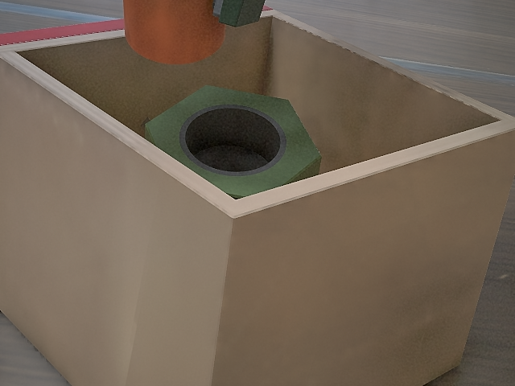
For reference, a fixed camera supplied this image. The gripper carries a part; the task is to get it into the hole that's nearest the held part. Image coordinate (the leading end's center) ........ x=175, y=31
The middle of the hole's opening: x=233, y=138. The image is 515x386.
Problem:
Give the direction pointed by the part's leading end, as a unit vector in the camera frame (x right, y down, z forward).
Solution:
[-0.07, 0.65, 0.75]
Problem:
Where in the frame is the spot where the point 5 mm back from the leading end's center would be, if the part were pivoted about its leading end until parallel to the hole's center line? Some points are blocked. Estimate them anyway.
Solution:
x=175, y=16
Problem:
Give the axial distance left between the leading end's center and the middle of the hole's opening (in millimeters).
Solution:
32.3 mm
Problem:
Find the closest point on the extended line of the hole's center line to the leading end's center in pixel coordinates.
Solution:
x=241, y=49
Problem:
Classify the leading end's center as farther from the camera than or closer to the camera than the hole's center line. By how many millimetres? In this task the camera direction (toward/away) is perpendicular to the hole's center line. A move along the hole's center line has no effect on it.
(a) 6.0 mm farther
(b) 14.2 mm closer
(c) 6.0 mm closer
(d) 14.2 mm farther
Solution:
a
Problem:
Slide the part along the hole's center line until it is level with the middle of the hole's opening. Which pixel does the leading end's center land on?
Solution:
x=172, y=121
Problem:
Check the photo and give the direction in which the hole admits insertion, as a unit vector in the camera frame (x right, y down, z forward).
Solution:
[-0.09, 0.71, 0.70]
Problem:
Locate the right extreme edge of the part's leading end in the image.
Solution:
x=225, y=34
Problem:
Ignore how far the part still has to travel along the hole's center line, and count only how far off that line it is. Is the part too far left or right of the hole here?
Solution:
left
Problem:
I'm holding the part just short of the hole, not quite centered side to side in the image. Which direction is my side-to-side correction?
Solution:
Rightward.
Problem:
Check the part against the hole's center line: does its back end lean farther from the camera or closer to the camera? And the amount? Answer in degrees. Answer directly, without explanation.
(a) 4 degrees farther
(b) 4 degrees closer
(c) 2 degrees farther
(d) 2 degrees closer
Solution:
b
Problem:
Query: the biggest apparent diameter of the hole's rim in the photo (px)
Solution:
95 px
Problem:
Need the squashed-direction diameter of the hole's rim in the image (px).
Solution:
63 px
